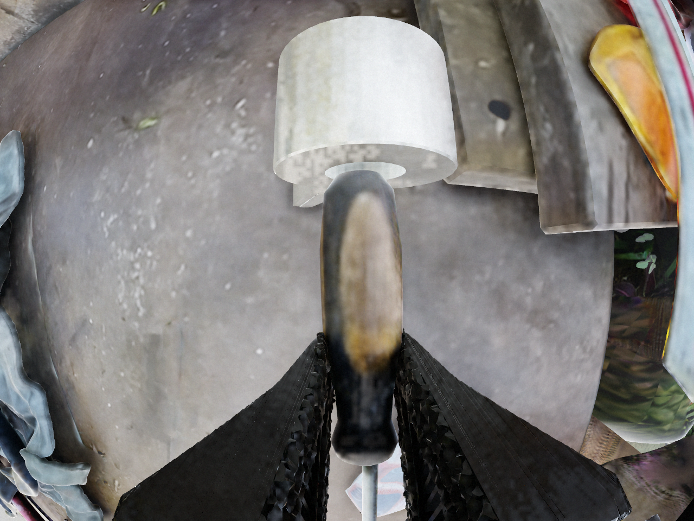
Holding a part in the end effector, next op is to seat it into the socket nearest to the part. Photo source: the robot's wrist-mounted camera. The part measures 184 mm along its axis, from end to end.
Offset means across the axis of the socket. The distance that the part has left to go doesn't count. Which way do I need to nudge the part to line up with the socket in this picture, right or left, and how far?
Right, 2.2 mm
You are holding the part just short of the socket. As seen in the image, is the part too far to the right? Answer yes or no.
No
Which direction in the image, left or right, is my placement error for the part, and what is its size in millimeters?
Left, 2.2 mm
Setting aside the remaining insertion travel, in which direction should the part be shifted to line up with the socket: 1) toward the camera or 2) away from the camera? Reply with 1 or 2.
2
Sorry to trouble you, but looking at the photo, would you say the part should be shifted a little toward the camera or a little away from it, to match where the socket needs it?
away
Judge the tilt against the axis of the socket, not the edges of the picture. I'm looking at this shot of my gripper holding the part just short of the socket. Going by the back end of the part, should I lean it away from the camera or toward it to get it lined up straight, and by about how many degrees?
Away from the camera, 6°
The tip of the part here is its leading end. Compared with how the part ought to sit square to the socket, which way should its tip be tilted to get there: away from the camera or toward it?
Toward it
